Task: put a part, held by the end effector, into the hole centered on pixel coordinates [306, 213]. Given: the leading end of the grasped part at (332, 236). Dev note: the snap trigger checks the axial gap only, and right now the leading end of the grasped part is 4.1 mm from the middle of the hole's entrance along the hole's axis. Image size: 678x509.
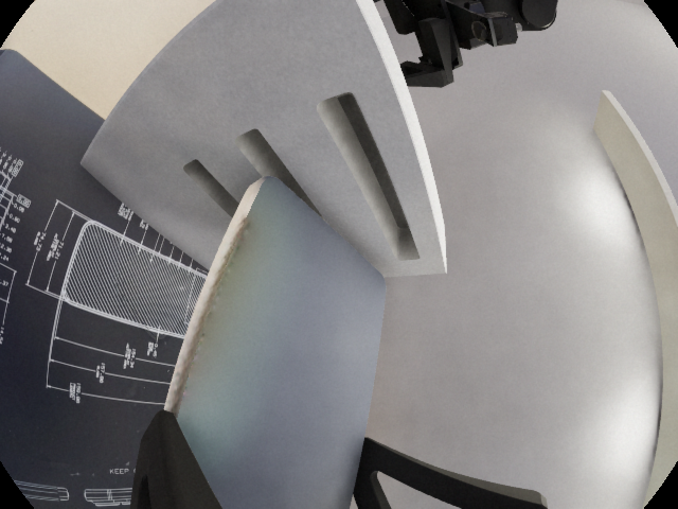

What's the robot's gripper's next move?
Roll the part 12° clockwise, as seen from its tail end. Move the part 12.2 mm left and 4.7 mm to the near side. Then push it straight in.
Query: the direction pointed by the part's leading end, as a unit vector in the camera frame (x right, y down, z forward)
[0.18, -0.84, 0.51]
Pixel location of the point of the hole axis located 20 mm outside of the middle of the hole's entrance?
(292, 257)
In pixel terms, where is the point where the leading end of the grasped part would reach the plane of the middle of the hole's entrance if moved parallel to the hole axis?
(334, 227)
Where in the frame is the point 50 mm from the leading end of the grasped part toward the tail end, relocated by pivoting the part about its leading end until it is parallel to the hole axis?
(304, 364)
